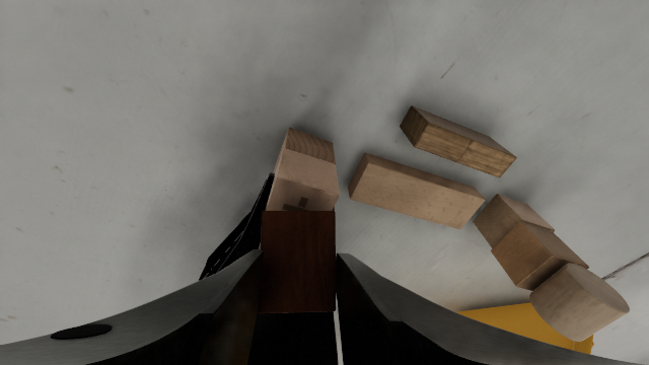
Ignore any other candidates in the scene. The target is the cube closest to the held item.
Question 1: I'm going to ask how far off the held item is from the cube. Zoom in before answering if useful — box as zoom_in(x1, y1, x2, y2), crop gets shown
zoom_in(210, 120, 420, 330)
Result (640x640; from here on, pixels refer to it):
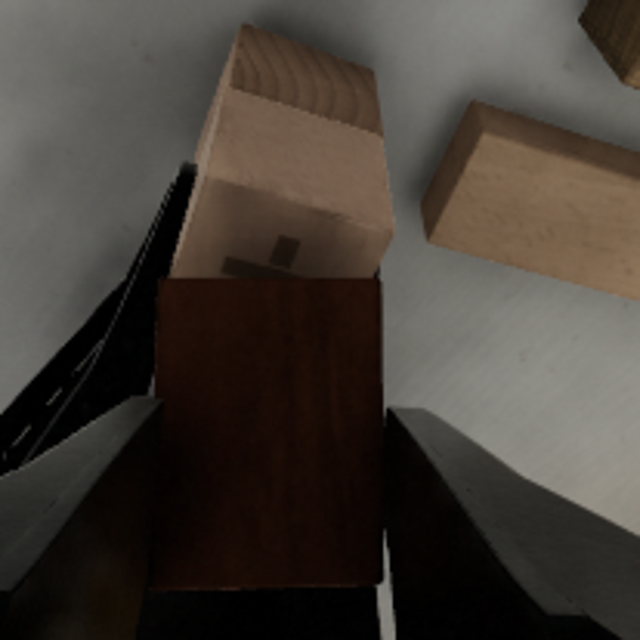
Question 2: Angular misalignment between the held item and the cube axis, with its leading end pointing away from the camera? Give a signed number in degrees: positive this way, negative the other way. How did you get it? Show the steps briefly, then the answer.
If it were straight, the held item would be seen about 44° from end-on
It's seen about 47° from end-on
Its tail end leans 47 - 44 = 3° farther from the camera, so its leading end points closer to the camera
Final answer: -3
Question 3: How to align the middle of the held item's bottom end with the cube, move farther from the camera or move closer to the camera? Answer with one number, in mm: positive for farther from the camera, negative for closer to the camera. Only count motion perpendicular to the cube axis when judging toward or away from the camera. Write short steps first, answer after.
Leading end at (271, 348), cube at (273, 278)
Gap along the axis ≈ 14.8 mm
Pushed straight on, it lands at (275, 281)
Its miss has a component of 3.4 px farther from the camera
Scale that way ≈ 4.98 px/mm
Offset = 3.4 / 4.98 = 0.7 mm
Final answer: -0.7
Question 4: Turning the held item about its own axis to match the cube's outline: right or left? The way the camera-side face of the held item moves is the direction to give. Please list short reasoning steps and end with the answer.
Across its leading end, its midline runs from (166, 348) to (374, 347)
Matched to the cube, that would run from (168, 325) to (367, 369)
So it's rolled about 18° left
Final answer: Right
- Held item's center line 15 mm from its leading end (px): (269, 435)
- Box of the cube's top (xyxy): [155, 174, 399, 366]
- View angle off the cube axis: 39°
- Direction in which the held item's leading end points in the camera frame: [-0.06, -0.59, 0.81]
